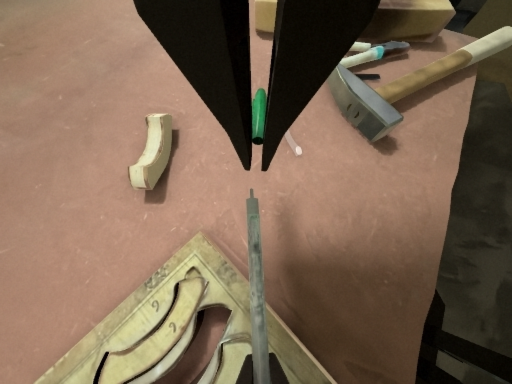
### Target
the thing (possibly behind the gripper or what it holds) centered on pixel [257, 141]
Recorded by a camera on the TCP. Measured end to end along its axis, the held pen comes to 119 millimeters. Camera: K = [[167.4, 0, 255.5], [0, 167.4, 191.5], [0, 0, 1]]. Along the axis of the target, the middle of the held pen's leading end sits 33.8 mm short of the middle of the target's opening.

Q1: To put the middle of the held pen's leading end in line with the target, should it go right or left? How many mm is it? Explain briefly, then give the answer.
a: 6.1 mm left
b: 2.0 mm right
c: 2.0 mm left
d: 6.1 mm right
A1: Leading end at [251, 188], target at [257, 141]
Gap along the axis ≈ 33.8 mm
Pushed straight in, it lands at [254, 142]
Its miss has a component of 3.0 px left
Scale that way ≈ 1.48 px/mm
Offset = 3.0 / 1.48 = 2.0 mm
Answer: b
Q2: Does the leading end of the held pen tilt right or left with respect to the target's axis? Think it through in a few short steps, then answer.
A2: Leading end at [251, 188]
50 mm back along its center line: [256, 280]
If it were straight, that would be at [244, 280]
The difference has a component of 11.6 px right
At about 1.97 px/mm, that's 11.6 / 1.97 = 5.9 mm
Its rear end leans asin(5.9 / 50) = 7° that way, so its leading end points left
Answer: Left
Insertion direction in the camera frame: [0.06, -0.93, 0.35]
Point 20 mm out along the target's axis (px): [256, 167]
